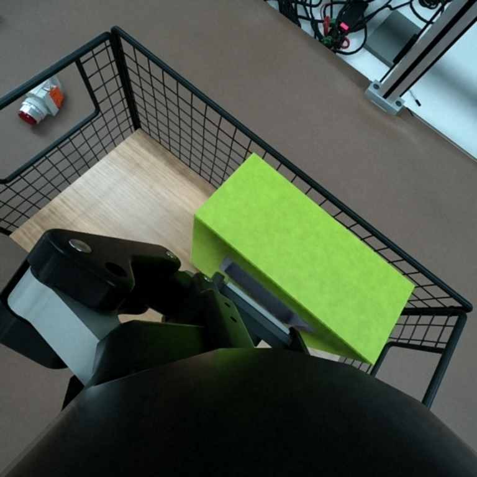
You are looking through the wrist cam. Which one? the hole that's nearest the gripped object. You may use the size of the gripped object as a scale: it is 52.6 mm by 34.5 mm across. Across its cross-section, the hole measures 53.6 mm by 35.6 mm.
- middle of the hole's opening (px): (262, 296)
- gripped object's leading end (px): (256, 302)
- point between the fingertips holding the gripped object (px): (247, 313)
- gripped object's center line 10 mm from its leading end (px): (246, 316)
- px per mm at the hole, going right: 1.7
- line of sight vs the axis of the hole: 77.5 deg
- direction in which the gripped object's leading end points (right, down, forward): [0.62, -0.77, 0.12]
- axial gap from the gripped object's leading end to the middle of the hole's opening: 4.2 mm
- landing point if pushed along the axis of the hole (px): (261, 297)
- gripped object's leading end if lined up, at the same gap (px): (257, 301)

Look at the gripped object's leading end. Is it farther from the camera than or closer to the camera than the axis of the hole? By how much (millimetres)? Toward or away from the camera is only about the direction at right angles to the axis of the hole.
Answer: Hard to tell from this view: somewhere between 4.0 mm closer and 8.0 mm farther. I'd look again from closer, or from another side.

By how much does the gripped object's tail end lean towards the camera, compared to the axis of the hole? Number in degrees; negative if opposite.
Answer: -12.0

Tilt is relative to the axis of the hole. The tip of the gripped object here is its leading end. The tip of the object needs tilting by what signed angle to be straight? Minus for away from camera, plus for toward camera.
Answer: -12.0°

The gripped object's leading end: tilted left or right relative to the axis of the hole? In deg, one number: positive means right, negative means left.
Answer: 0.6

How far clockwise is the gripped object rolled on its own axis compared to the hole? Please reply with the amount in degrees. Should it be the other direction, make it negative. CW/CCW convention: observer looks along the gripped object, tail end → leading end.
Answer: 1.4

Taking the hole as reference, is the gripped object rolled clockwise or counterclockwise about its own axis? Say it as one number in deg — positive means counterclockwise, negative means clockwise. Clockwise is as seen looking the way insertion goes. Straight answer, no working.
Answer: -1.4

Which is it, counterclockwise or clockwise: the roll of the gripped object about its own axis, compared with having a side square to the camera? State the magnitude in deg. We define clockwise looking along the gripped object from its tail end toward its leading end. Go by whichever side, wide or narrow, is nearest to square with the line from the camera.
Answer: 11.6 deg clockwise

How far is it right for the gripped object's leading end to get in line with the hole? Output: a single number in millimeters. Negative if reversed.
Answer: 0.1
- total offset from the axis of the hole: 4.2 mm
